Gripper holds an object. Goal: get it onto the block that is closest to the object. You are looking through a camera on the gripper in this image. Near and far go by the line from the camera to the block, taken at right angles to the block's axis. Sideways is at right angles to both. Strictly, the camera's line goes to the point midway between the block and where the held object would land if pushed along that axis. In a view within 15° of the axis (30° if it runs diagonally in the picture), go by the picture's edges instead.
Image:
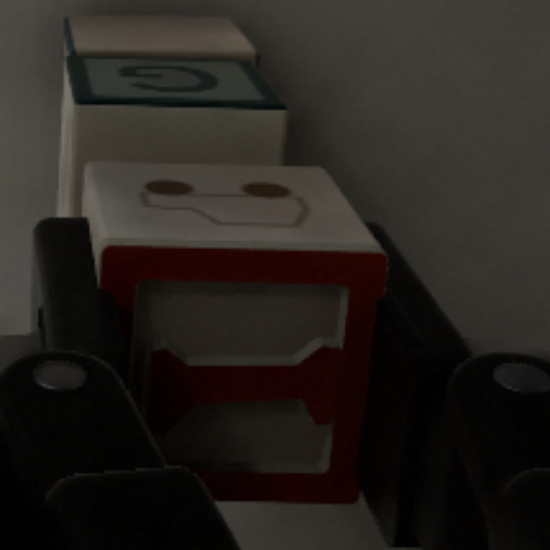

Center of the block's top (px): [174, 205]
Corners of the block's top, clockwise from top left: [72, 99], [291, 105], [271, 307], [63, 301]
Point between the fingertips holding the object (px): [197, 292]
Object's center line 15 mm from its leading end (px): [213, 322]
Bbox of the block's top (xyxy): [63, 99, 291, 307]
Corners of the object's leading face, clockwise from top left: [84, 159], [326, 165], [302, 383], [73, 377]
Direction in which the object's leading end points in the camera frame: [0.02, -0.32, 0.95]
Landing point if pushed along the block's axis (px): [175, 217]
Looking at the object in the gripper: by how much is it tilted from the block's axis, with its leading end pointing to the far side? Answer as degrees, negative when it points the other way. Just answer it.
-1
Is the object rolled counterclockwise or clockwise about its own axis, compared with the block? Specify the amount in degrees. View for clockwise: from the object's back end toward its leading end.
0°
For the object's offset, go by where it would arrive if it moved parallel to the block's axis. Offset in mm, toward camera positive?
-1.7 mm
